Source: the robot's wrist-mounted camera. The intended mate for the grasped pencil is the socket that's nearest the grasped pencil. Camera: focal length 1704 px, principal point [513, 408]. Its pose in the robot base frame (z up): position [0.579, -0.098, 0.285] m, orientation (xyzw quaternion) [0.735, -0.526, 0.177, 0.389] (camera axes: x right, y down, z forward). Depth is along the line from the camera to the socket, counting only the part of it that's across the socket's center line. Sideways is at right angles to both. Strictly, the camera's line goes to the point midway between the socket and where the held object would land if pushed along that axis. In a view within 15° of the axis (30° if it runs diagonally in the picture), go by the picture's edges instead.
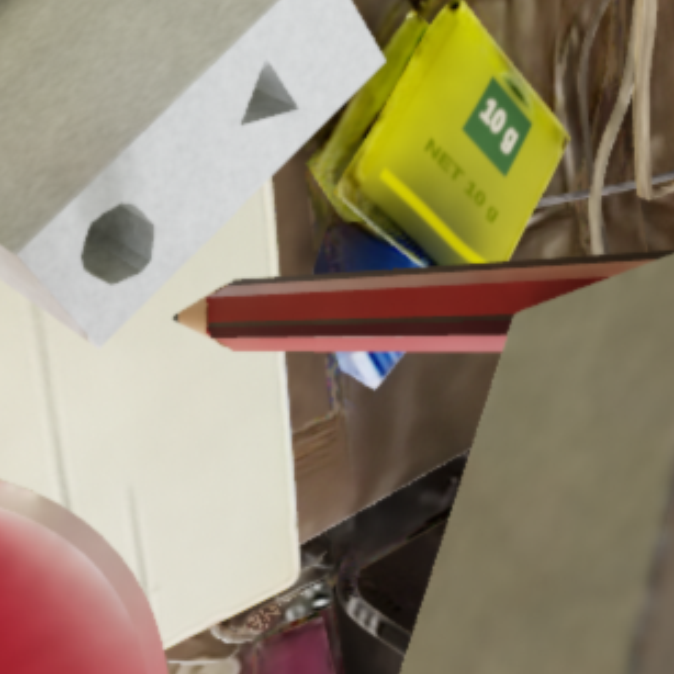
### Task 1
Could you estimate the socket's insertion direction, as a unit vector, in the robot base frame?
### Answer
[0.00, 0.00, -1.00]
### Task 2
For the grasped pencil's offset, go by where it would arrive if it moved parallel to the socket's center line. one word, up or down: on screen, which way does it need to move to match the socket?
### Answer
up
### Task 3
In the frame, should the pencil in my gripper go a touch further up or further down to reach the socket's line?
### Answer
up
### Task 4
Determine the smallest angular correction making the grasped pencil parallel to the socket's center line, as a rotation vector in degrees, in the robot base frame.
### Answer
[13, -19, 0]
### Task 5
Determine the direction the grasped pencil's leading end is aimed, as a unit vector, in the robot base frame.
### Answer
[-0.33, -0.21, -0.92]
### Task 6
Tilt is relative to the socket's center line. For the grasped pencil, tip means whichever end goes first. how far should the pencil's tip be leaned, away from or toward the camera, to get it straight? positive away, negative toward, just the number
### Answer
-17.6°
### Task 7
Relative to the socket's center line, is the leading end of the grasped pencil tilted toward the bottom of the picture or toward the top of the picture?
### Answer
Down
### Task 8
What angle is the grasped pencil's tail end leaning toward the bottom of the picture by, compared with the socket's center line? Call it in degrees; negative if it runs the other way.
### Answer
-15.0
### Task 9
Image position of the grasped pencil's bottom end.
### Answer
[174, 318]
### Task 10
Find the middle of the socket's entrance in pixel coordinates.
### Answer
[119, 244]
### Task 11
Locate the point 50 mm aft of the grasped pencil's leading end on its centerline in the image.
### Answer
[403, 310]
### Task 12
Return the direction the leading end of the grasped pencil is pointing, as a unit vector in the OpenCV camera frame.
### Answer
[-0.61, -0.03, 0.80]
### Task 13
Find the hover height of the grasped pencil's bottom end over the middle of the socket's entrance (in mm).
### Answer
17.3 mm
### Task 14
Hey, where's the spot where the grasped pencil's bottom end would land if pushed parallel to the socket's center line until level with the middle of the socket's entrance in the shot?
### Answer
[100, 270]
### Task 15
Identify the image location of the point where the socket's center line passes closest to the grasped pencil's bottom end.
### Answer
[194, 291]
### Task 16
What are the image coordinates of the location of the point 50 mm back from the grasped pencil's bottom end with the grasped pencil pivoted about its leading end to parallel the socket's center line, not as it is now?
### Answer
[440, 490]
